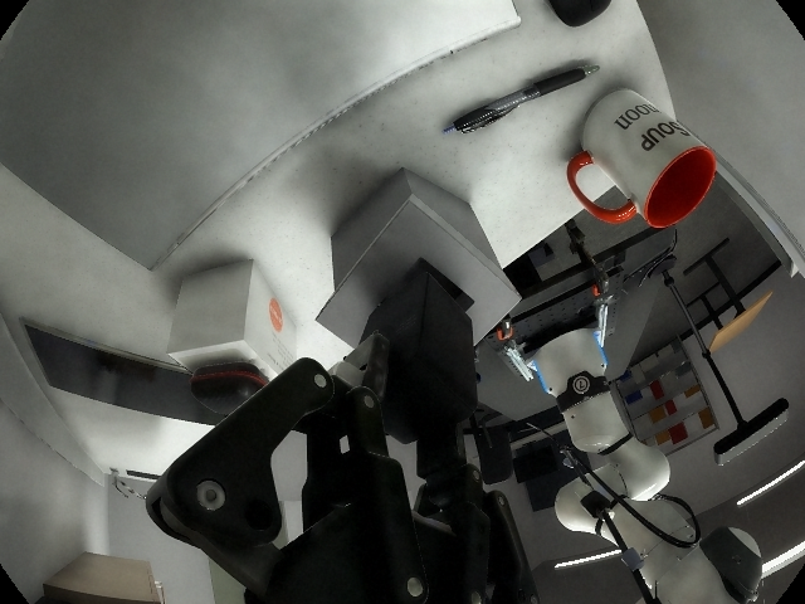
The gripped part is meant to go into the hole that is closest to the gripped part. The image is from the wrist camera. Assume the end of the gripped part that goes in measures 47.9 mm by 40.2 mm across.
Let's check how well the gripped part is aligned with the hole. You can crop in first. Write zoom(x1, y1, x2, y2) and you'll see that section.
zoom(290, 150, 560, 420)
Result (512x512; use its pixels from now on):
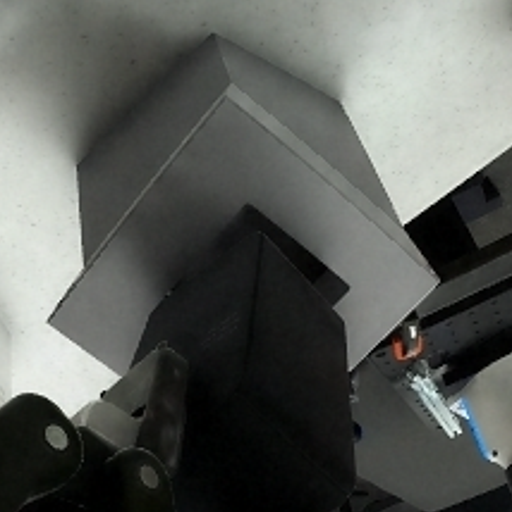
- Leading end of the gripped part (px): (247, 309)
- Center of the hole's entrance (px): (248, 302)
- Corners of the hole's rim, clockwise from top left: (247, 201), (352, 287), (248, 391), (146, 317)
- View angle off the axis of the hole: 24°
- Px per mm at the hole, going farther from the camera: 2.8
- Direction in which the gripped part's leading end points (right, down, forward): [0.12, -0.52, 0.84]
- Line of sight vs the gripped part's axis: 34°
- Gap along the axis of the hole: 4.6 mm
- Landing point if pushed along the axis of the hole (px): (247, 303)
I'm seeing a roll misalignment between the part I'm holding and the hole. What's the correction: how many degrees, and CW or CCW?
9° CCW
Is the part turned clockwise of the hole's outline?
Yes.
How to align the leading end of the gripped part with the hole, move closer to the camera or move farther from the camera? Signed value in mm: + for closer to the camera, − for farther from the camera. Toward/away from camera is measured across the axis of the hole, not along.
0.2
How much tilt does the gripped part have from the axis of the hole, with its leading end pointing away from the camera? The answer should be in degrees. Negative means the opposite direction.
-9
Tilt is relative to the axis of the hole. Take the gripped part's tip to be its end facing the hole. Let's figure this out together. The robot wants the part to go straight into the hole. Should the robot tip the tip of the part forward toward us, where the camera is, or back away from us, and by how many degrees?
Back away from us, 9 degrees.
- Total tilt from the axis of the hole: 10°
